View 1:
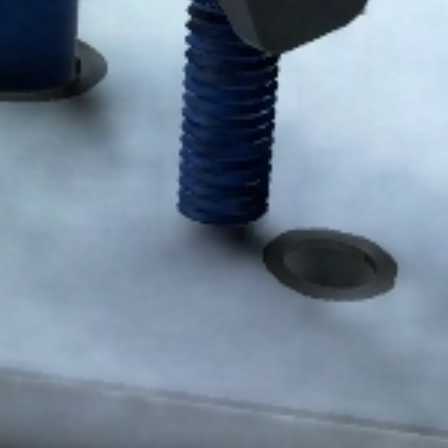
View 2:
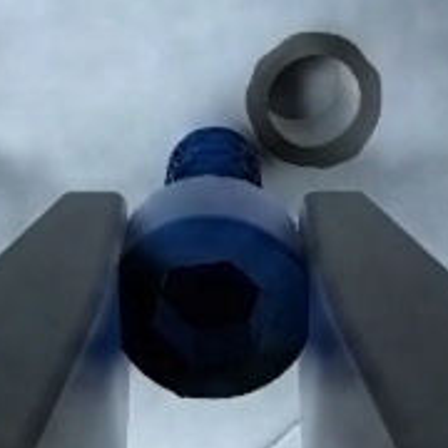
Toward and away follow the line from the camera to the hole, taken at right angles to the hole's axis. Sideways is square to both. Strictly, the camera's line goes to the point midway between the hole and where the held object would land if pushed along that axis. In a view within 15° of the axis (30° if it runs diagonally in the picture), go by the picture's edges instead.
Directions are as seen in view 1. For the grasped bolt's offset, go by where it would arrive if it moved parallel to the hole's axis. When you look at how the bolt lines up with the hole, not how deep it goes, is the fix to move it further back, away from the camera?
No

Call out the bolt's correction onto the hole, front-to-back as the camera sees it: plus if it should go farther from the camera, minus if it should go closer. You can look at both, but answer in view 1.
-3 mm

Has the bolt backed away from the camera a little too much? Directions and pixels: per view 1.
Yes

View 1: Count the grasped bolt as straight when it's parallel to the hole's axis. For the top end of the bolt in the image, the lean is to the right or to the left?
left

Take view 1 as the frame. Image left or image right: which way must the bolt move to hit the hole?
Image right

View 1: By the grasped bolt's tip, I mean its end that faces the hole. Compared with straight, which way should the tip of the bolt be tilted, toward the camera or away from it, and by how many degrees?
Away from the camera, 3°

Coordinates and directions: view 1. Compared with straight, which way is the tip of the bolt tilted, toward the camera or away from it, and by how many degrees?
Toward the camera, 3°

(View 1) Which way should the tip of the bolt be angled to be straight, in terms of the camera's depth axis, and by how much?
Away from the camera, 3°
